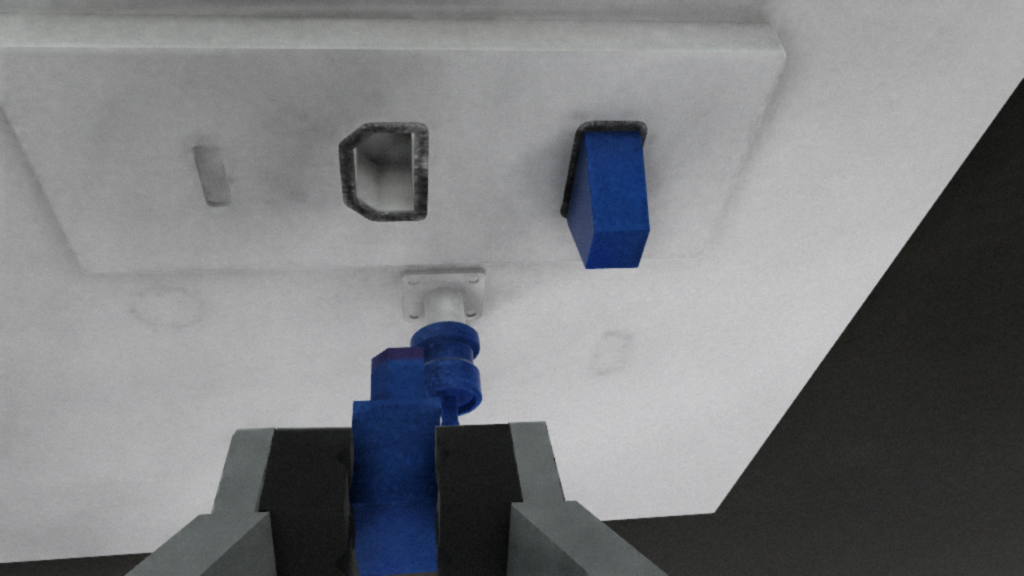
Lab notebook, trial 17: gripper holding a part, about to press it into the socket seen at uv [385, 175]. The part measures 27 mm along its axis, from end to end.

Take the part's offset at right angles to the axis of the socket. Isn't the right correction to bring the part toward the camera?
Yes

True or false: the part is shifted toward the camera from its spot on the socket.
False

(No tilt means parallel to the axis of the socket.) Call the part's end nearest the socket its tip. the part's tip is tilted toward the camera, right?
no

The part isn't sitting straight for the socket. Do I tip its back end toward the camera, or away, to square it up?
Away

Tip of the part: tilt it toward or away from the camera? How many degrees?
Toward, 7.3°

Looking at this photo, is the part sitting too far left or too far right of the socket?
It's sitting too far right.

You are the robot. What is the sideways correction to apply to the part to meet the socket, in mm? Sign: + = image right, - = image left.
-1.3 mm

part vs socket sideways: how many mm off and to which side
1.3 mm, right
